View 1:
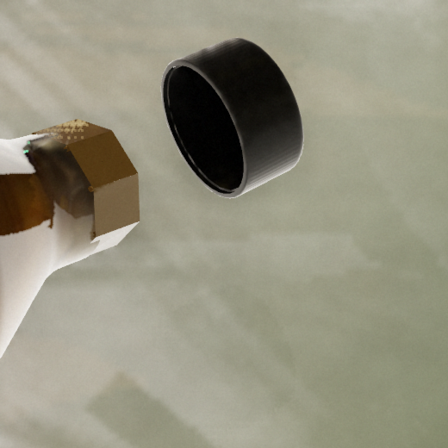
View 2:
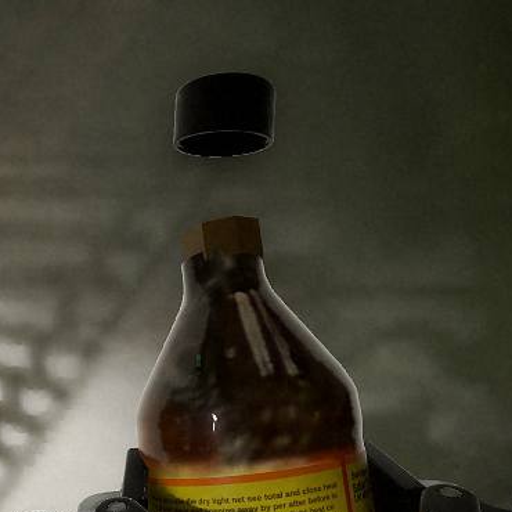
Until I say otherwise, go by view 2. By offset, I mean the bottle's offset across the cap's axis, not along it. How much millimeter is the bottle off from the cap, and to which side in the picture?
0.7 mm to the right

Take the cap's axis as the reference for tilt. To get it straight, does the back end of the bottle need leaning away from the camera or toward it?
Away from the camera

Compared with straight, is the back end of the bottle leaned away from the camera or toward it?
Toward the camera

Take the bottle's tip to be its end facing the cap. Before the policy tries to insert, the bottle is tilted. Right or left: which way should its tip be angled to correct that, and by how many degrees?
Right, 10.7 degrees
